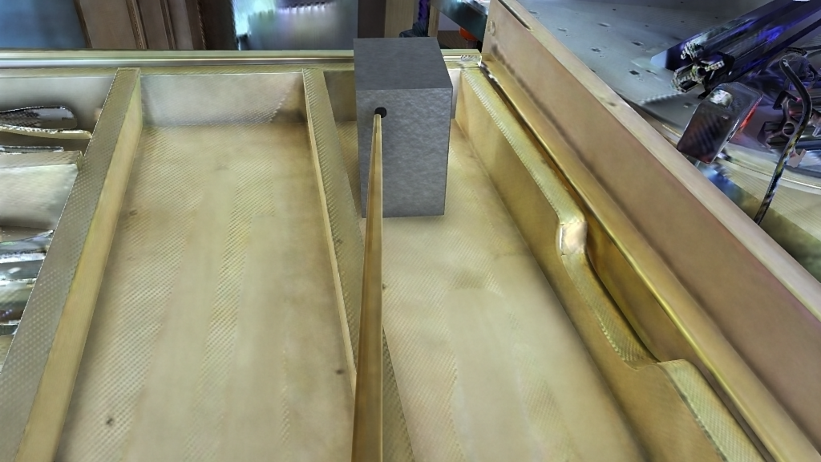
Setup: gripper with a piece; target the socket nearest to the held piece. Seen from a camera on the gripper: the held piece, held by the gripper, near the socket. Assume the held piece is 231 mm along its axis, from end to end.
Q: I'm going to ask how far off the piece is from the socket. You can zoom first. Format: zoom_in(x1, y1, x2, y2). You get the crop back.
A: zoom_in(330, 80, 430, 180)
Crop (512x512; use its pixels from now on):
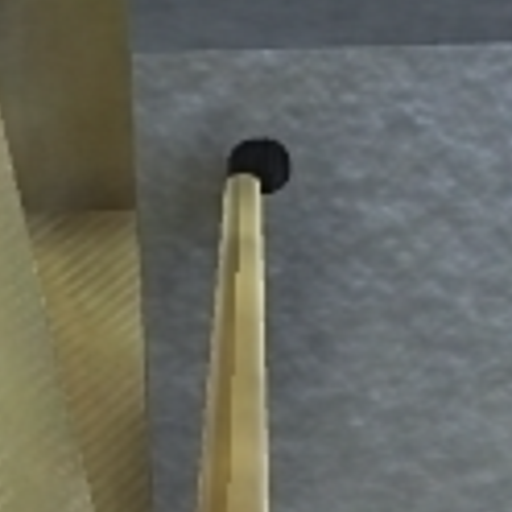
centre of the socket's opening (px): (259, 167)
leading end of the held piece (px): (243, 189)
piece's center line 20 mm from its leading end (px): (239, 320)
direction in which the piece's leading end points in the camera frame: [-0.03, -0.65, 0.76]
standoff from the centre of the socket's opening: 4.3 mm
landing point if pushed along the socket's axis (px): (240, 163)
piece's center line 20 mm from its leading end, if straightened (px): (256, 317)
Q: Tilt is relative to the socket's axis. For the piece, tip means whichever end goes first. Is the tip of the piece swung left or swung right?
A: It's swung right.
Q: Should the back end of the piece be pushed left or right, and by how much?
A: Right, 3.8°
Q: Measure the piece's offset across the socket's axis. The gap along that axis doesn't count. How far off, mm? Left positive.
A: 1.5 mm
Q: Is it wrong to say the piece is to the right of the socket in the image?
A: Yes
